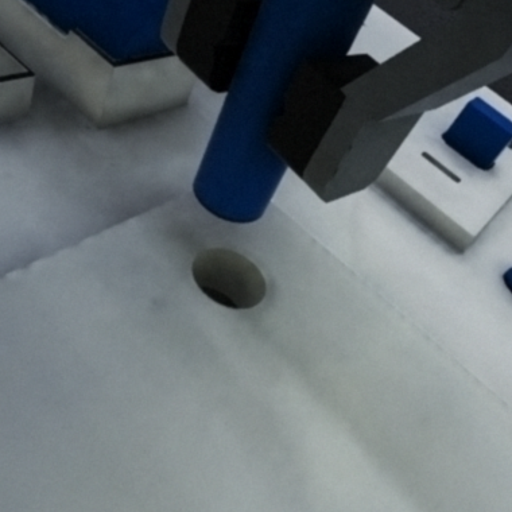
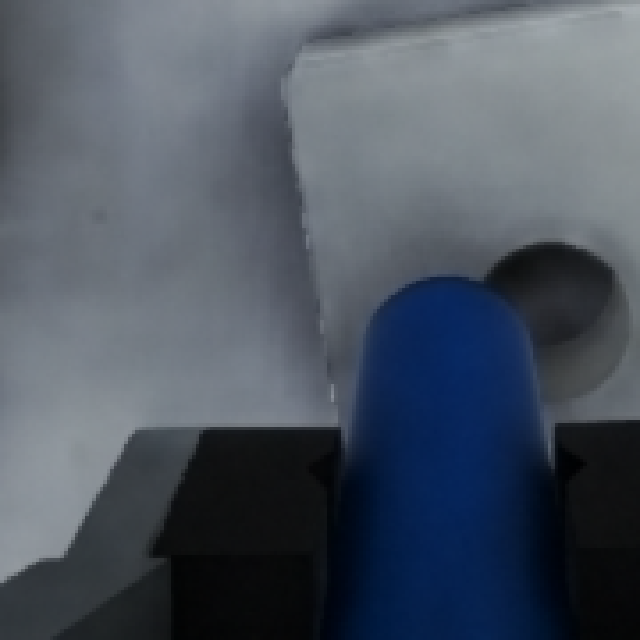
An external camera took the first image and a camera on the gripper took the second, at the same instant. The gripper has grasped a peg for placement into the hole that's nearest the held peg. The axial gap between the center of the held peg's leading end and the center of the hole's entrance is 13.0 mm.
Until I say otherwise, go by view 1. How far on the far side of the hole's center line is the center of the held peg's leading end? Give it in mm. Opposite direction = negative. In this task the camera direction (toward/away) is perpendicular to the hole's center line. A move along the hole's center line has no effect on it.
+7.6

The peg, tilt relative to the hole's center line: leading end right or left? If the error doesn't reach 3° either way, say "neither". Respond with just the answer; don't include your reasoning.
neither

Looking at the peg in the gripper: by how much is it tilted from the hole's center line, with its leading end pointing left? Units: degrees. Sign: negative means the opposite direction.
-1.3

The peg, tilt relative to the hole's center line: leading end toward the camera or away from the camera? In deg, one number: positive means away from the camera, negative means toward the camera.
+3.5

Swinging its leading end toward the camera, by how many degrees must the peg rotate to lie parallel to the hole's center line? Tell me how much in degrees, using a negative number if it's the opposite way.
+3.5

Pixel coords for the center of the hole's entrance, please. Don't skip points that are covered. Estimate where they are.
[230, 277]

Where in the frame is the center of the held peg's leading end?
[229, 196]

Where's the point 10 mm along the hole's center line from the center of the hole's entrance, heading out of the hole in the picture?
[247, 245]

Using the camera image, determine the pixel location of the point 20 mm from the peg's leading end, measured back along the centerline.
[264, 119]

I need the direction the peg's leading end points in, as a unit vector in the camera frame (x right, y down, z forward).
[-0.35, 0.61, 0.71]

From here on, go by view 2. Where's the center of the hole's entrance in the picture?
[550, 323]

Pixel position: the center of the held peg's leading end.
[446, 357]

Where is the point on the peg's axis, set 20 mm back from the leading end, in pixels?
[447, 495]

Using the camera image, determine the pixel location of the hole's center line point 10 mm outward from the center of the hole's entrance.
[559, 367]

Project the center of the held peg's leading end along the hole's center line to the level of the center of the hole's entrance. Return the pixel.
[447, 300]

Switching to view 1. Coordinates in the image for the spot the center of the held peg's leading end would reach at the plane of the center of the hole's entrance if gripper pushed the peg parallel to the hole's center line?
[208, 239]
